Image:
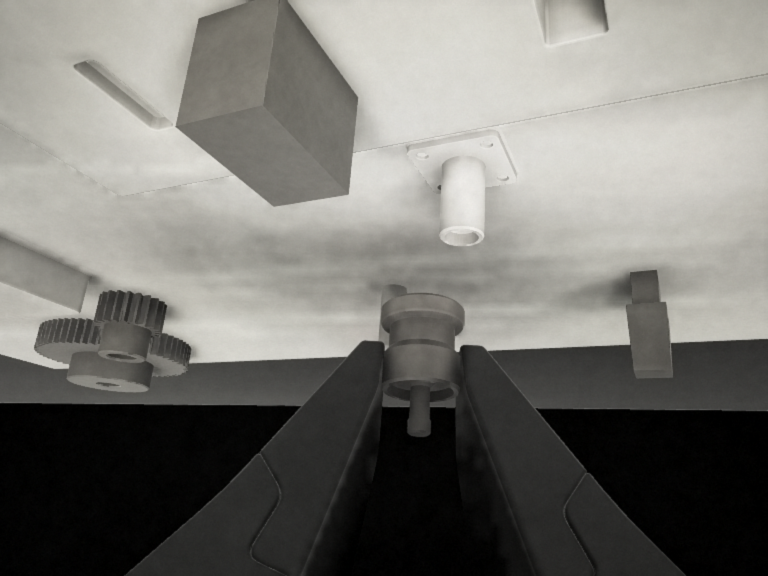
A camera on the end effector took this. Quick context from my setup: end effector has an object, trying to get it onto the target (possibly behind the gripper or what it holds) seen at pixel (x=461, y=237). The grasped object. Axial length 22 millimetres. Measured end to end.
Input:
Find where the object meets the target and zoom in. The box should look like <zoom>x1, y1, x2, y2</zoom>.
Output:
<zoom>270, 200, 610, 540</zoom>
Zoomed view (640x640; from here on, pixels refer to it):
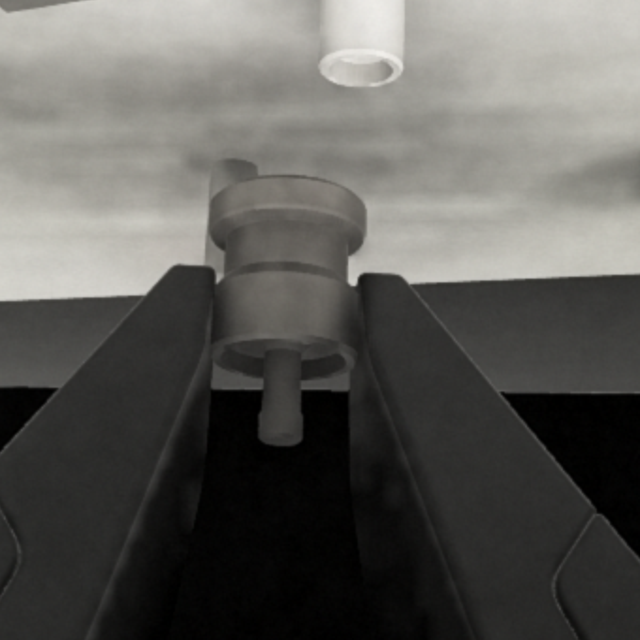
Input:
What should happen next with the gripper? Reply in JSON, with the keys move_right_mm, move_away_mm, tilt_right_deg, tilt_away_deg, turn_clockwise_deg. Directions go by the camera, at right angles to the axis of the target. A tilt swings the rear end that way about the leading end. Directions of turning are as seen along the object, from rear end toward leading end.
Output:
{"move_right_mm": 6.5, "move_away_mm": 0.2, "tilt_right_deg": -1, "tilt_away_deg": 6, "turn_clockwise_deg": 0}
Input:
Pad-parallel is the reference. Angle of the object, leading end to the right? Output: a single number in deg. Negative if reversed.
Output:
-0.5
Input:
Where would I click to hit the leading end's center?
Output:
(287, 206)
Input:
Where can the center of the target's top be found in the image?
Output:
(360, 71)
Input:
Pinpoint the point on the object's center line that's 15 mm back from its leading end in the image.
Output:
(282, 360)
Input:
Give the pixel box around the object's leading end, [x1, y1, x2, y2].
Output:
[209, 172, 366, 236]
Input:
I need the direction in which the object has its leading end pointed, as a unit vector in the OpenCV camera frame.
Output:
[0.06, -0.90, 0.44]
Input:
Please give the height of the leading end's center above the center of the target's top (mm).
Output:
14 mm
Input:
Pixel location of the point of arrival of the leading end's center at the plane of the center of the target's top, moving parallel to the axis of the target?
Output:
(294, 68)
